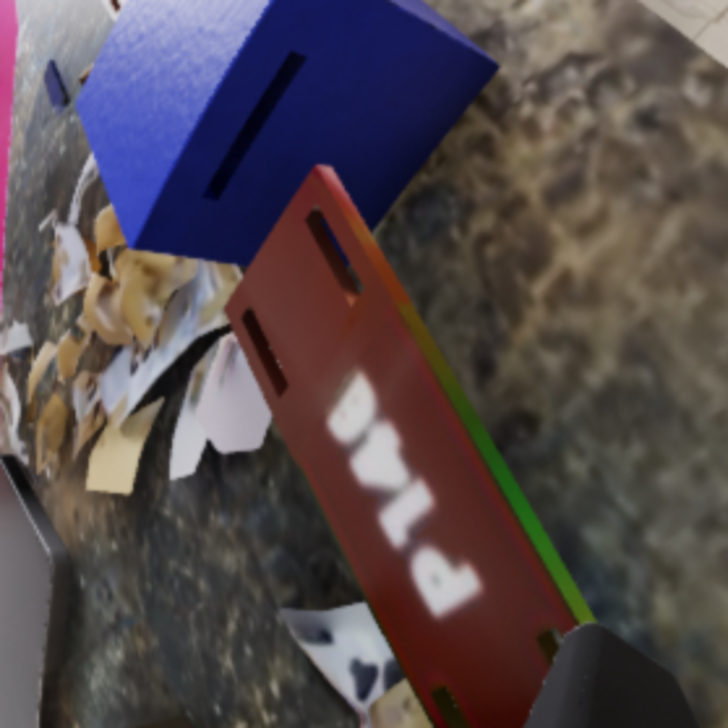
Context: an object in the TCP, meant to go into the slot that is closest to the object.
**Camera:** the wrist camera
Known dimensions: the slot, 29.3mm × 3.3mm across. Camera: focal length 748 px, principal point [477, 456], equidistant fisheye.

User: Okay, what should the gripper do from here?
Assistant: Tilt the object's back end 4° to the right and 8° toward the viewer, pivoting on its leading end. Turn it 7° clockwise, as seen from its back end. Shift the object 6.4 mm to the right and 2.1 mm away from the viewer. Then guide it straight in.
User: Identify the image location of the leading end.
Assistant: [272, 241]
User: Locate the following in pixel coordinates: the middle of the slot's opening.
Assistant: [251, 128]
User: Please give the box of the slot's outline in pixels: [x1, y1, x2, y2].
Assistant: [201, 50, 307, 201]
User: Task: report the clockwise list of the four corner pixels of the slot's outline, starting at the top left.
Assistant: [291, 50], [307, 57], [217, 201], [201, 197]
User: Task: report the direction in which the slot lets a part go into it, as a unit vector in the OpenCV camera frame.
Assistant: [-0.53, -0.77, 0.36]
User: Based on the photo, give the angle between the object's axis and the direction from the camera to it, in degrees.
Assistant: 55°
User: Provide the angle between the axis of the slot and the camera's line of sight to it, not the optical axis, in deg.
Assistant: 39°
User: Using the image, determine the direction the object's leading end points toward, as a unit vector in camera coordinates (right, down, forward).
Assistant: [-0.48, -0.84, 0.23]
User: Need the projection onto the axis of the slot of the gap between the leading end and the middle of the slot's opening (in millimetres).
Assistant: 26.5 mm
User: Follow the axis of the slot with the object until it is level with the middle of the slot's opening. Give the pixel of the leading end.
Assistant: [212, 141]
